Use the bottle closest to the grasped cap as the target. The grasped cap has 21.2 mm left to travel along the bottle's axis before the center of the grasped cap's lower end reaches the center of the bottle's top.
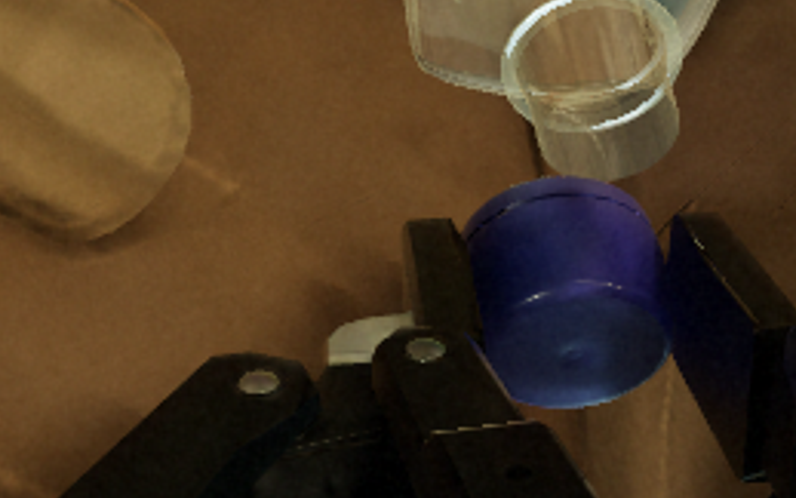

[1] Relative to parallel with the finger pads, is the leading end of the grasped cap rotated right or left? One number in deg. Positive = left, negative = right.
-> -0.2

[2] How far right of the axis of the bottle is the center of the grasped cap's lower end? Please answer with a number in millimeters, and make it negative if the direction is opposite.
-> -12.4

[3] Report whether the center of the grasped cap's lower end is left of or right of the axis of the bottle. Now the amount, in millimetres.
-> 12.4 mm left
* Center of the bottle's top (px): [609, 133]
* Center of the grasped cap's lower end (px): [552, 242]
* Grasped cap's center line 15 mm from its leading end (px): [567, 317]
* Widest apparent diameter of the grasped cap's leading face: 195 px
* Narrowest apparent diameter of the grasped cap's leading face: 130 px
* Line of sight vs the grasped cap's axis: 47.7°
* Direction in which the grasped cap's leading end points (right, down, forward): [-0.01, -0.69, 0.73]
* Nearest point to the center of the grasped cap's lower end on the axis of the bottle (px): [633, 226]
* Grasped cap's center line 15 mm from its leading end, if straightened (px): [567, 318]
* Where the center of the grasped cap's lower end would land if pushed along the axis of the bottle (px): [535, 149]
